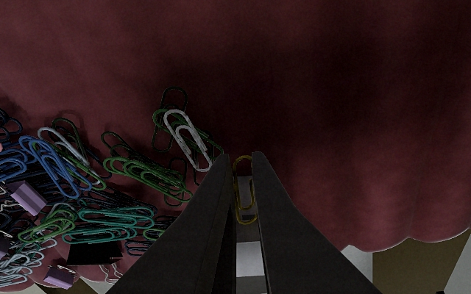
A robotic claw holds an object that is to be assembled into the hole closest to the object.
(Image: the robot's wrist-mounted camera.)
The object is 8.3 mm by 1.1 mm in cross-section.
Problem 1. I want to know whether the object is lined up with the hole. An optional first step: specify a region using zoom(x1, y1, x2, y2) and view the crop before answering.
zoom(190, 160, 290, 260)
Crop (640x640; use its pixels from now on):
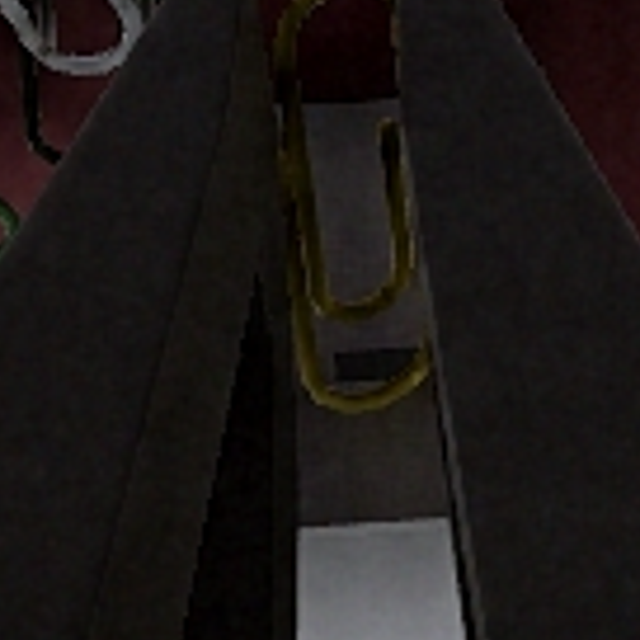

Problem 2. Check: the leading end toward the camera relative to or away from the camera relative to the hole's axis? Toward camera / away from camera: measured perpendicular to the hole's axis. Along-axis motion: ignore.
Toward

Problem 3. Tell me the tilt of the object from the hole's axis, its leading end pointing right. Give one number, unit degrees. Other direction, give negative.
1

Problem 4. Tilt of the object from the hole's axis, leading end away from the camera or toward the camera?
Toward

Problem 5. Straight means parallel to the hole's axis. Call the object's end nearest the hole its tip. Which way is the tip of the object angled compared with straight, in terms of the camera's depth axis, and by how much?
Toward the camera, 5°

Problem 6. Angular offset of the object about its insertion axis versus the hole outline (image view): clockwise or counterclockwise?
counterclockwise

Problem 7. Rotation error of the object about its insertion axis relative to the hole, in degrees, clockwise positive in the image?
-21

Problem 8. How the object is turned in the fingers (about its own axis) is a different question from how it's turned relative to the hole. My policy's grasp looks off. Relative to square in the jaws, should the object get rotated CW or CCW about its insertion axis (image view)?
CW

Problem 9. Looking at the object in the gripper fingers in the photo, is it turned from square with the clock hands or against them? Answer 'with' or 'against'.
against

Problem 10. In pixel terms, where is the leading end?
[380, 404]

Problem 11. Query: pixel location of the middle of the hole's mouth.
[409, 362]

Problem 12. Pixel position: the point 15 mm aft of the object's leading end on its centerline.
[353, 203]

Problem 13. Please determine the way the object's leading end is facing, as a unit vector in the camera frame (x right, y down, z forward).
[0.11, 0.81, 0.57]

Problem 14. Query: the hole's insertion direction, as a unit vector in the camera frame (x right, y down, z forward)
[0.10, 0.76, 0.65]

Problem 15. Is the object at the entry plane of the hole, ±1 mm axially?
Yes

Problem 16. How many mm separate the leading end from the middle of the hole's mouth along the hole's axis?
1 mm
